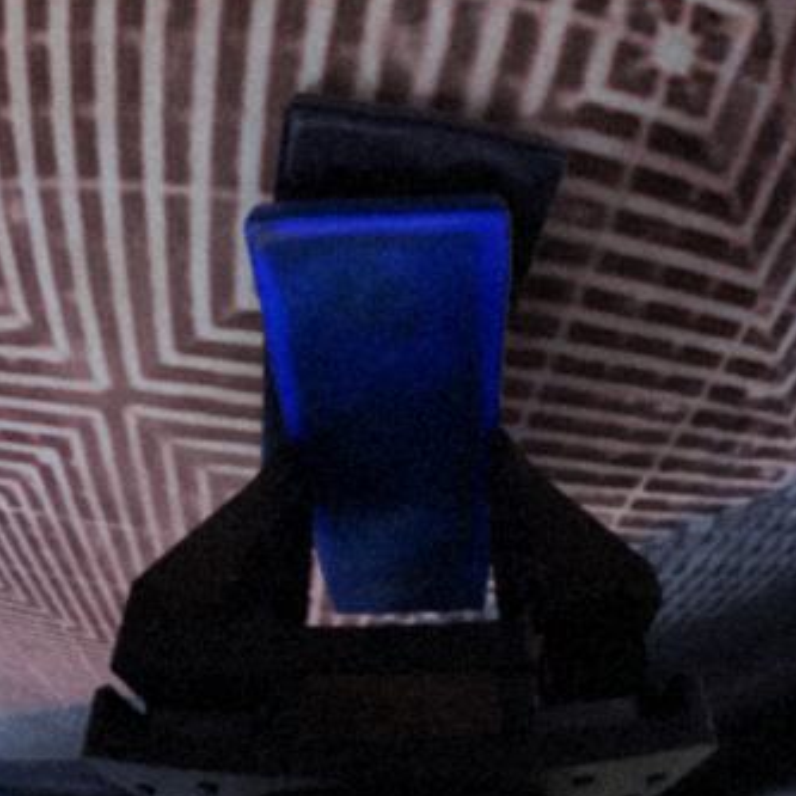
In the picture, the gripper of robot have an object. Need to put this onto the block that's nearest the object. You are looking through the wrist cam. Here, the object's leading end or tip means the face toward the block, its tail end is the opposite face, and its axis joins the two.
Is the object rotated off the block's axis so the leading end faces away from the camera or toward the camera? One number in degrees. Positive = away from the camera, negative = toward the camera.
5
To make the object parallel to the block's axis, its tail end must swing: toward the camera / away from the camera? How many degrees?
Away, 5°
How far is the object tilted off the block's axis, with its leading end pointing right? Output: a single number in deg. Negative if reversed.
0
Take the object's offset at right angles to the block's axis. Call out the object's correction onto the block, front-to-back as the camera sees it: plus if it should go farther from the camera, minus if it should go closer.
-13.9 mm
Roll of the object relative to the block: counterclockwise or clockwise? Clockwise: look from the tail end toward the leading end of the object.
Counterclockwise
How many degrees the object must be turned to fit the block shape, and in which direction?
14° clockwise
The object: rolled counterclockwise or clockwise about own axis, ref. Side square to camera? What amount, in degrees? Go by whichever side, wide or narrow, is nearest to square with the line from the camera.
Counterclockwise, 4°
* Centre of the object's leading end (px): (396, 442)
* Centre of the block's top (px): (377, 374)
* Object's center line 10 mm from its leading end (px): (396, 467)
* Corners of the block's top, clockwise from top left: (281, 106), (571, 159), (433, 529), (260, 510)
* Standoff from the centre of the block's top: 13.0 mm
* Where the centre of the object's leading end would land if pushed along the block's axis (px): (396, 410)
